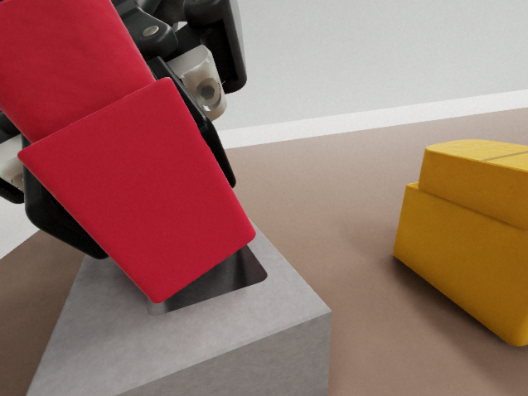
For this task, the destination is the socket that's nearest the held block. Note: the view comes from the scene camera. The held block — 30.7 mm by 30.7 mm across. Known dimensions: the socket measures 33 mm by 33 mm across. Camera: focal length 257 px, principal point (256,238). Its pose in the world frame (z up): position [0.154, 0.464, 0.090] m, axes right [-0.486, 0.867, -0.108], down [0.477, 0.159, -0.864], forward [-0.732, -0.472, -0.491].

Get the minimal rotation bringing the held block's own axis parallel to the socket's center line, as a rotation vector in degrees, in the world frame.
[-14, -12, 0]
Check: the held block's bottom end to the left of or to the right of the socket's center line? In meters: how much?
0.000 m
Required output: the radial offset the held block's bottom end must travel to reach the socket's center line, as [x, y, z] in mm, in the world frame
[-1.4, -0.8, 0.0]
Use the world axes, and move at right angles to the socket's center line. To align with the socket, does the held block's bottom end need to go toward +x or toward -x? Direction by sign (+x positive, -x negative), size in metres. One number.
-0.001
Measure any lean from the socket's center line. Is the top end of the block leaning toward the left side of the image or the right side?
Left side
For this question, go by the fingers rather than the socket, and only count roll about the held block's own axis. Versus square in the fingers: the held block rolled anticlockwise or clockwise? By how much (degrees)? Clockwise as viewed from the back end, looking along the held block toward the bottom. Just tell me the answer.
Anticlockwise, 7°
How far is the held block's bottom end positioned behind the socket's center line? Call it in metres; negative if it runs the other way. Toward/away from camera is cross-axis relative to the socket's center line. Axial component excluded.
-0.002
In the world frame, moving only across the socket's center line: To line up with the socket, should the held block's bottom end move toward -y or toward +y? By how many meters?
-y, 0.001 m
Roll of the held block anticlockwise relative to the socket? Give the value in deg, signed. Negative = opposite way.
+6
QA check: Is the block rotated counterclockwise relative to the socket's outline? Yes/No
Yes
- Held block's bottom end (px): (196,248)
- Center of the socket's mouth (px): (202,265)
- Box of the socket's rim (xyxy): [147, 230, 271, 319]
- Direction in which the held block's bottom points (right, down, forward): [0.41, 0.76, 0.50]
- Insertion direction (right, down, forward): [0.11, 0.86, 0.49]
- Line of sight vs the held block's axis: 65°
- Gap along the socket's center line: 0.007 m
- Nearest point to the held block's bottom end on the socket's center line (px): (196,245)
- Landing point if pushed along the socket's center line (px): (201,268)
